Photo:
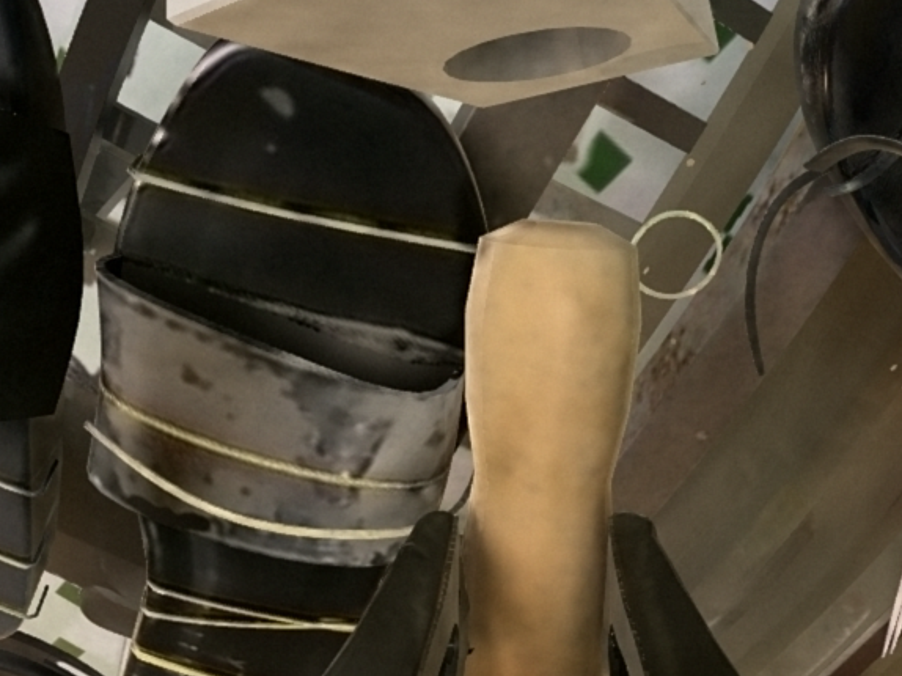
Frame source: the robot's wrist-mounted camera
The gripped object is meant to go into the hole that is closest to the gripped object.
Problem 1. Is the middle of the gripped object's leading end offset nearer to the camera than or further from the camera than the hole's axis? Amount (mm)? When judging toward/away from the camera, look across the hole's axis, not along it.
4 mm further
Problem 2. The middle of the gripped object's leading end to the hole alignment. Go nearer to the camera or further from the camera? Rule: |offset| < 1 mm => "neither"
Nearer
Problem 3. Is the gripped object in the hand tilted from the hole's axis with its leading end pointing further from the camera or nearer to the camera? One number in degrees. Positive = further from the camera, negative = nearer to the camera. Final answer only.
-5
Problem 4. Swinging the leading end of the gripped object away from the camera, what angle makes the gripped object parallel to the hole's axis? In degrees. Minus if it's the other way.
5
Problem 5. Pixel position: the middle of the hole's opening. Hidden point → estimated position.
(537, 57)
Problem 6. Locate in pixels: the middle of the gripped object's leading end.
(560, 222)
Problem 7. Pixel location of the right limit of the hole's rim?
(632, 43)
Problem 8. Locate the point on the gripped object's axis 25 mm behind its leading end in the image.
(547, 411)
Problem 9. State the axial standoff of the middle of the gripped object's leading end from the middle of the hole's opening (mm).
21
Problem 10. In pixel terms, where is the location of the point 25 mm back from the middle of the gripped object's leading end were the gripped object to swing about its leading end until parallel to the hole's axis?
(589, 414)
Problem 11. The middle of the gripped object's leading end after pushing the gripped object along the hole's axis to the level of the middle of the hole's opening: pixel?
(536, 65)
